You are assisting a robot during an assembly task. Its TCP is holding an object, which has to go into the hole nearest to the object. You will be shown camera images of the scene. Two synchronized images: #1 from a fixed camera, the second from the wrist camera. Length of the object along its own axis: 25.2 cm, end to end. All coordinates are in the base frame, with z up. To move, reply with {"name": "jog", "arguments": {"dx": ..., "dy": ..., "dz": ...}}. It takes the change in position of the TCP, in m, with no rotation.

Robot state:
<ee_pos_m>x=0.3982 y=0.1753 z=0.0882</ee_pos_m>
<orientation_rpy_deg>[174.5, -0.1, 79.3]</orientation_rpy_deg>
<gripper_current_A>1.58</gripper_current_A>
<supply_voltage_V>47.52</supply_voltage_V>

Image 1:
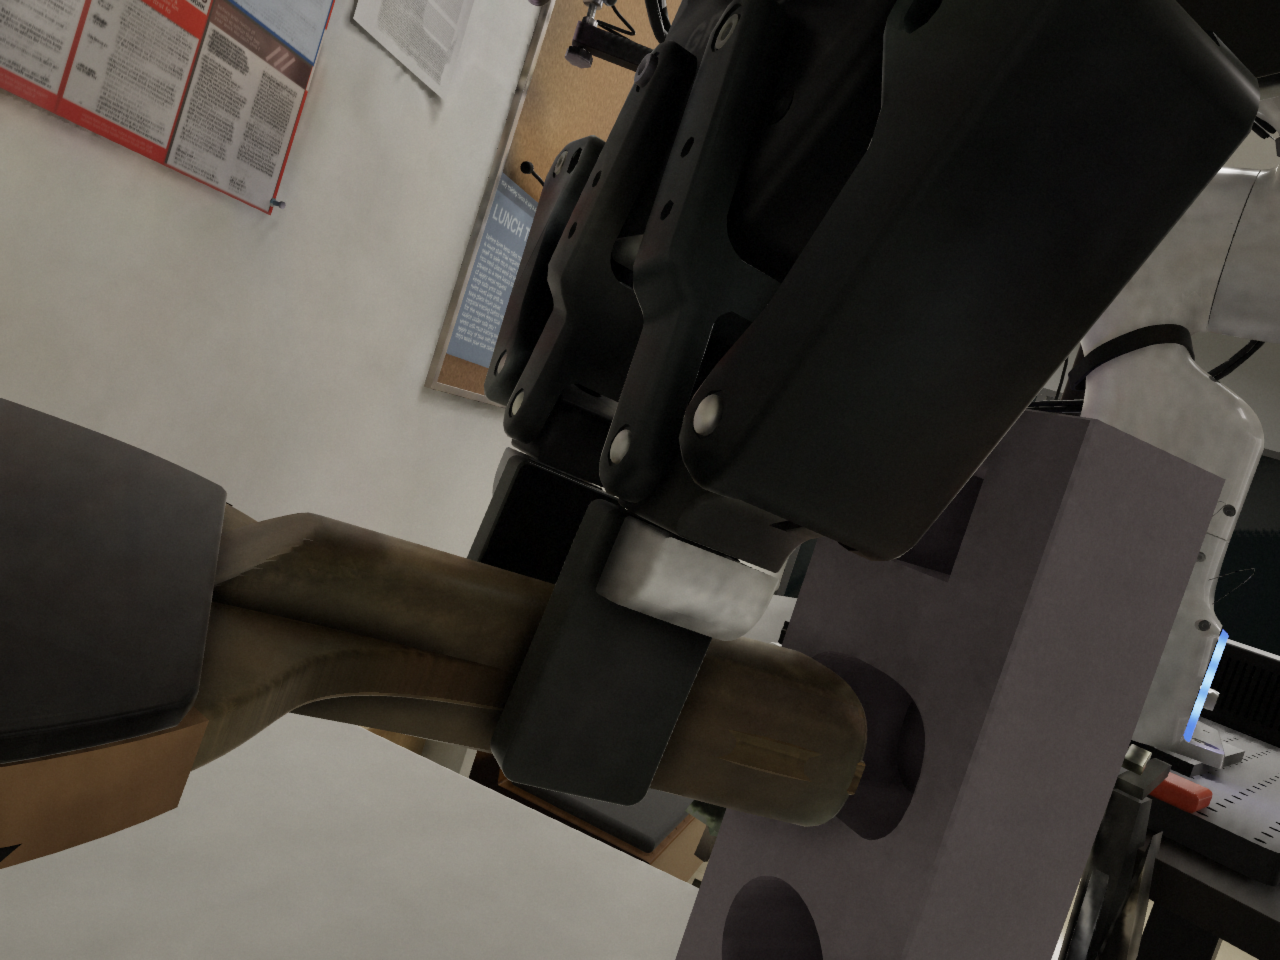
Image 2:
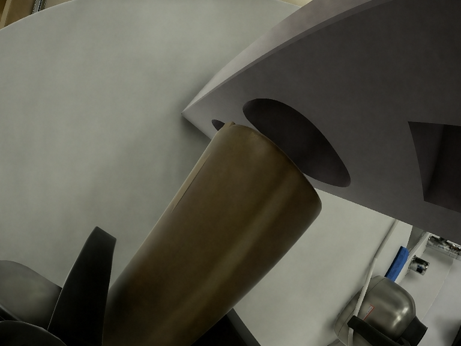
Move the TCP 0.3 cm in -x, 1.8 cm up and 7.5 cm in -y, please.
{"name": "jog", "arguments": {"dx": -0.0030, "dy": -0.0750, "dz": 0.0180}}
